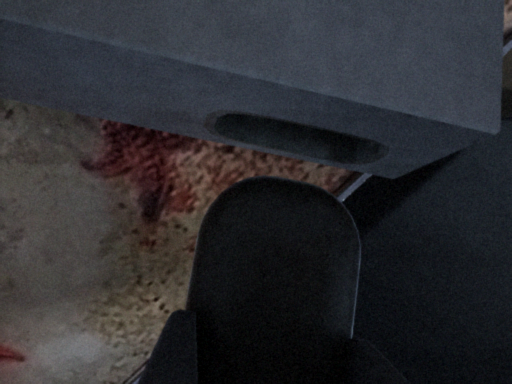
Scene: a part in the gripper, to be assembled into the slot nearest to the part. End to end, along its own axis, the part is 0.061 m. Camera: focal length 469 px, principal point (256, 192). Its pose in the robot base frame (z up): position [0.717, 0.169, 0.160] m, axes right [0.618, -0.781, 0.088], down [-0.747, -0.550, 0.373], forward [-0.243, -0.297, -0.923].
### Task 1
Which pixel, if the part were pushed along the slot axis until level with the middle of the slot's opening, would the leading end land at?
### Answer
(294, 135)

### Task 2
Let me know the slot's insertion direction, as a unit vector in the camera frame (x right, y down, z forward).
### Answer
[0.15, -0.96, 0.22]

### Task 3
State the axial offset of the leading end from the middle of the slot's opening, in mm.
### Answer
9 mm

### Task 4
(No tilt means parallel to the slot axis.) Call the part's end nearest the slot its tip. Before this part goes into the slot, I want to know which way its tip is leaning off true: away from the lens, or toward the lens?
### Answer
Toward the lens

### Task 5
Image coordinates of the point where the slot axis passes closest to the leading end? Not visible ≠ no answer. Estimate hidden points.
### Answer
(290, 184)

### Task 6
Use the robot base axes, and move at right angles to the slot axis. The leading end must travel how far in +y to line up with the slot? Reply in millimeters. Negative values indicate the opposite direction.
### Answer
-1

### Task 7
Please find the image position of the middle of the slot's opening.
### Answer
(296, 139)

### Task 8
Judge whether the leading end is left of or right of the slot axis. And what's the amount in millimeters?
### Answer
0 mm

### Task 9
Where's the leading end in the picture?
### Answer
(288, 181)

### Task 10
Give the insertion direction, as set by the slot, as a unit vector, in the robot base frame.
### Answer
[0.76, 0.35, -0.55]

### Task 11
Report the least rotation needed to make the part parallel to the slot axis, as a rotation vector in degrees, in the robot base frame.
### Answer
[-1, 2, 0]

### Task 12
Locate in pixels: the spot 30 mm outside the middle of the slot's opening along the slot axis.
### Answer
(274, 301)

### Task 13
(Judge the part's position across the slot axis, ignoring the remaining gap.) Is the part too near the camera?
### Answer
Yes

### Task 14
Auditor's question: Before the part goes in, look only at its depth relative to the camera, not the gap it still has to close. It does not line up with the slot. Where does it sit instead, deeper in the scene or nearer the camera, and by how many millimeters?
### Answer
Nearer the camera, 2 mm

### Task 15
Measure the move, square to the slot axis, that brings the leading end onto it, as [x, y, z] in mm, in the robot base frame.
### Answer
[-0.5, -1.2, -1.5]
